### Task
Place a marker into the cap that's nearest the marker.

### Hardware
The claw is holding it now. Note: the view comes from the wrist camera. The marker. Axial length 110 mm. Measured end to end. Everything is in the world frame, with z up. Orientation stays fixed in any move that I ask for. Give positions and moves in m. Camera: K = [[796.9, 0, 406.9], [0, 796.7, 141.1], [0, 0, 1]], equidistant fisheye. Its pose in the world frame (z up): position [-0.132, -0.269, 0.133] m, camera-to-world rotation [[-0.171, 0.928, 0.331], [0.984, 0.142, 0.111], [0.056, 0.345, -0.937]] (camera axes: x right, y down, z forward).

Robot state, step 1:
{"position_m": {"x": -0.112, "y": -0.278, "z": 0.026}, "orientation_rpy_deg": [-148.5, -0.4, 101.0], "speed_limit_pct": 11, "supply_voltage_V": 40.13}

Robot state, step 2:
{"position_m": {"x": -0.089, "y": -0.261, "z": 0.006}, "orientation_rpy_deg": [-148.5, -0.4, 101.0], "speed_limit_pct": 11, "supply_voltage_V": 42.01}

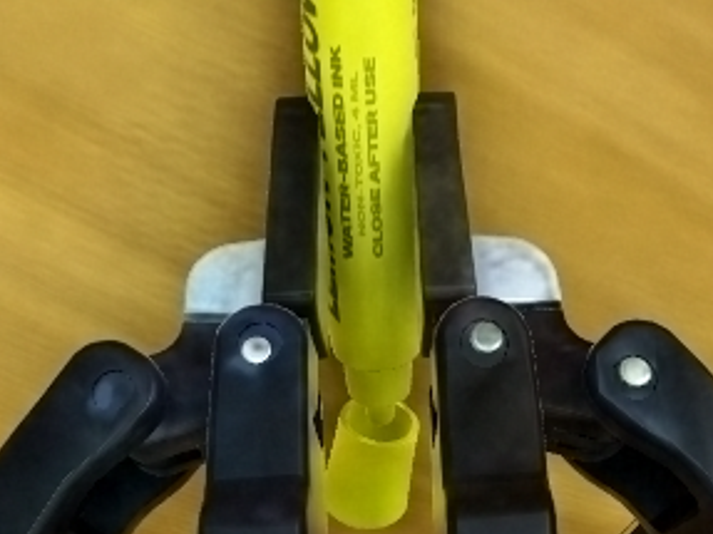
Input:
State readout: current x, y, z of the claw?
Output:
{"x": -0.089, "y": -0.261, "z": 0.006}
